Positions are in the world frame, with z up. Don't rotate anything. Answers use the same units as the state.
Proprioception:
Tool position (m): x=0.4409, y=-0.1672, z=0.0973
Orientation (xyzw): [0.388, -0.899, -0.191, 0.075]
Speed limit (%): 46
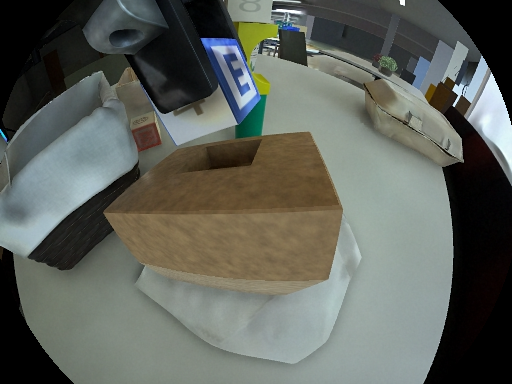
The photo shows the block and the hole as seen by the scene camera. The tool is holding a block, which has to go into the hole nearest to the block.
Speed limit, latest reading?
46%
